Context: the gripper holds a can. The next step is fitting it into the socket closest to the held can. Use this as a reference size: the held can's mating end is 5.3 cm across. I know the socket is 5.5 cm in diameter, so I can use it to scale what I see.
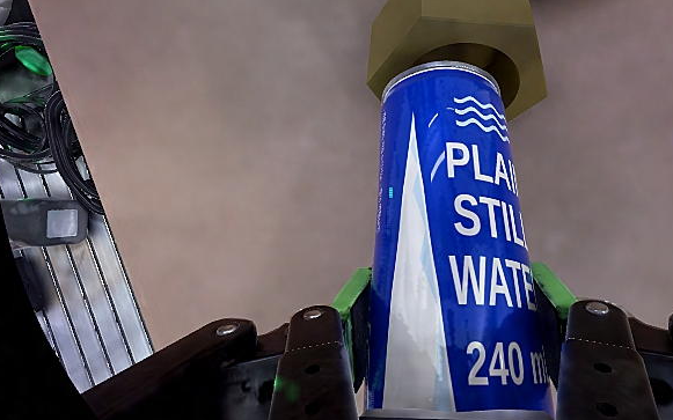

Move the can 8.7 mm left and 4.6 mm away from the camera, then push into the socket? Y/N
No. That move goes the wrong way. Move the can 8.7 mm right and 4.6 mm away from the camera. Then push it straight in.
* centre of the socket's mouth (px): (459, 91)
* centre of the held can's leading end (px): (440, 103)
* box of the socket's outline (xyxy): [400, 43, 519, 127]
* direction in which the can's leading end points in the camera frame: [0.00, -0.87, 0.49]
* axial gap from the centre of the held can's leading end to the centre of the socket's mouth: 10.2 mm
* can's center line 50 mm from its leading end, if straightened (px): (444, 207)
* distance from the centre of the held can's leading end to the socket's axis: 9.8 mm
